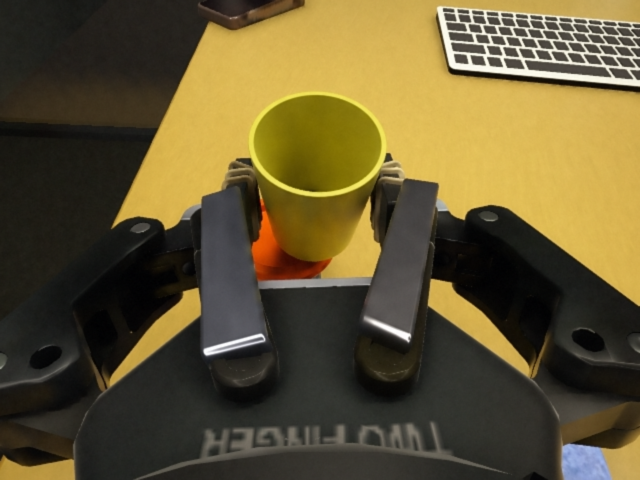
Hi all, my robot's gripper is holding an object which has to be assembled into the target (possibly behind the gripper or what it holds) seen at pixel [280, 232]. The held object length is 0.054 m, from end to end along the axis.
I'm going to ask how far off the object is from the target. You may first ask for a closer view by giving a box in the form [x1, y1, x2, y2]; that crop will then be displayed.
[180, 50, 450, 320]
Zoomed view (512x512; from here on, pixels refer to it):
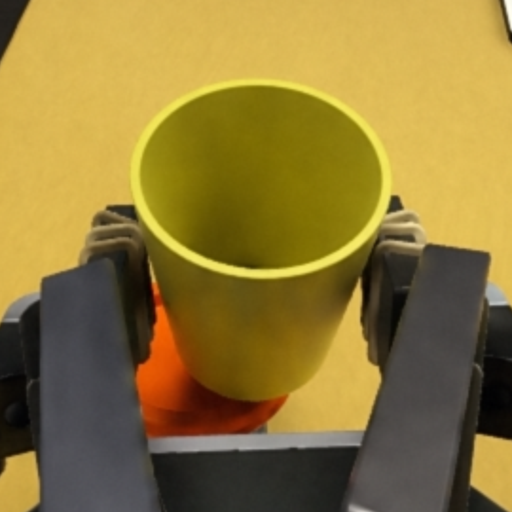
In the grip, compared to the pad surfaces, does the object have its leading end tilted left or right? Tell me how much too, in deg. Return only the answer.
3° left
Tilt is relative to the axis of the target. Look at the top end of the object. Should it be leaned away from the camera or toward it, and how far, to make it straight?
Away from the camera, 13 degrees
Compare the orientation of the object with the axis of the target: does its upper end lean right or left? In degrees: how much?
1° left
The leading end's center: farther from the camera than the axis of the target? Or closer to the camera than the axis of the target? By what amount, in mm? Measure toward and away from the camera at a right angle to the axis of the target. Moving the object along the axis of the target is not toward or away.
2.7 mm closer
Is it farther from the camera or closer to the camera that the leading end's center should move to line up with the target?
Farther
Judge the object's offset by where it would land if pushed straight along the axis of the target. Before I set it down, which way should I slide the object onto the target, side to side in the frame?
Left
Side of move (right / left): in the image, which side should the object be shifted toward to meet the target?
Left
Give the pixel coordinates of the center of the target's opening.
(189, 345)
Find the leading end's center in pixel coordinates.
(252, 332)
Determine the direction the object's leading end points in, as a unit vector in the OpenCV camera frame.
[-0.04, 0.49, 0.87]
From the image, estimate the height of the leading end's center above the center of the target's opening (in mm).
7.8
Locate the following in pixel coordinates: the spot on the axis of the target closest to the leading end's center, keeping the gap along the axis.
(189, 322)
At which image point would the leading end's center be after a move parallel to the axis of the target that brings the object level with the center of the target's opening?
(251, 355)
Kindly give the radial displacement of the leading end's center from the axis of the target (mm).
14.9
